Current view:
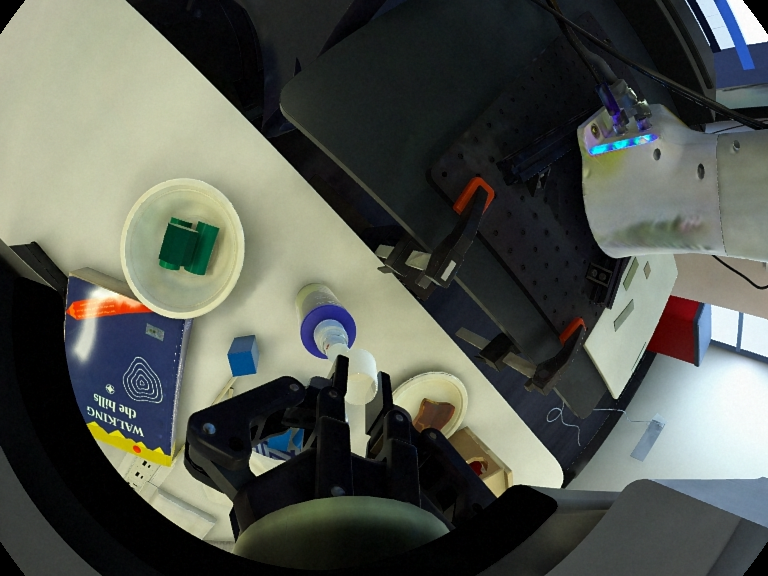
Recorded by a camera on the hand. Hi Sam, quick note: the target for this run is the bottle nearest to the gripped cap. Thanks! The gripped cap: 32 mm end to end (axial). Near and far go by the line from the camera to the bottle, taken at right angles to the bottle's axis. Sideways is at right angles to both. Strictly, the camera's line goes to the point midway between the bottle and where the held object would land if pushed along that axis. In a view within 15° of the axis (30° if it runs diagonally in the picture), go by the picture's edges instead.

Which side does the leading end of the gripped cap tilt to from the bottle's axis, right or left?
right
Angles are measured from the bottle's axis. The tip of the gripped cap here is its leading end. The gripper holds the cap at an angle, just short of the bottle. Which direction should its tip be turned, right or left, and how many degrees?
Left, 10 degrees
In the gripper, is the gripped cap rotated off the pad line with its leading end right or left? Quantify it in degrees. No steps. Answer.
0°
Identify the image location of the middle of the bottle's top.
x=338, y=353
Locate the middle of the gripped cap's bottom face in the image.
x=357, y=365
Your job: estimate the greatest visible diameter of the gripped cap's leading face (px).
38
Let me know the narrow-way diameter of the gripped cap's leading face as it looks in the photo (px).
34
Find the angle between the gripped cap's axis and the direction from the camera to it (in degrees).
25
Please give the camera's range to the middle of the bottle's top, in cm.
23.7 cm
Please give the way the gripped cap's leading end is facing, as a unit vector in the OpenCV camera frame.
[-0.11, -0.19, 0.97]
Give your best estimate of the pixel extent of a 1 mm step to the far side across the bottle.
1.2
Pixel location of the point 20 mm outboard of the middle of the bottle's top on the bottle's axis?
x=343, y=364
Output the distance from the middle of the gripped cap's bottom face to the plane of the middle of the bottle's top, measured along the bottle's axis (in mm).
33
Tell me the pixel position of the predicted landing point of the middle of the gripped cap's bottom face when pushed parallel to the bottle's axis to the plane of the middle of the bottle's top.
x=347, y=348
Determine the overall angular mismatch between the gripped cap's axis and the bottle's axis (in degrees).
11
